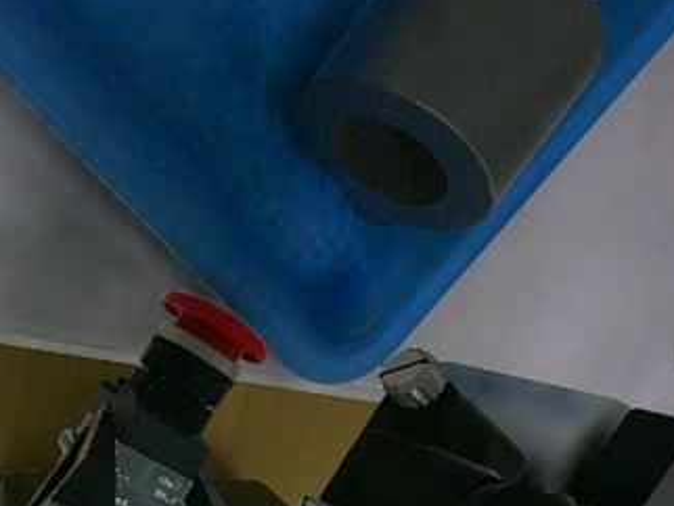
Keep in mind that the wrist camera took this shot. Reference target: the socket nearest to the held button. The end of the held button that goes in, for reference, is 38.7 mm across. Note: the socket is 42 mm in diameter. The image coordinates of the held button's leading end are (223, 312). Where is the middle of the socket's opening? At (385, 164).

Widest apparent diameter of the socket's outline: 133 px
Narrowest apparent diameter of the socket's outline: 68 px
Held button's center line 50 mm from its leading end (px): (141, 443)
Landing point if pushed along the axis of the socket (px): (353, 132)
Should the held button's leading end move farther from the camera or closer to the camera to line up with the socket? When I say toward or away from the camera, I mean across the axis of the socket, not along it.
Farther
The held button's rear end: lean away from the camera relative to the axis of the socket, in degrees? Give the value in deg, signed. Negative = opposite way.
-5
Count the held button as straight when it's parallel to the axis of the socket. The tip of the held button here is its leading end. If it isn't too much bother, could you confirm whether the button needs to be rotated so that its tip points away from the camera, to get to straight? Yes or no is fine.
No
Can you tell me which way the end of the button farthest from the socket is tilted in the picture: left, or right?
Right
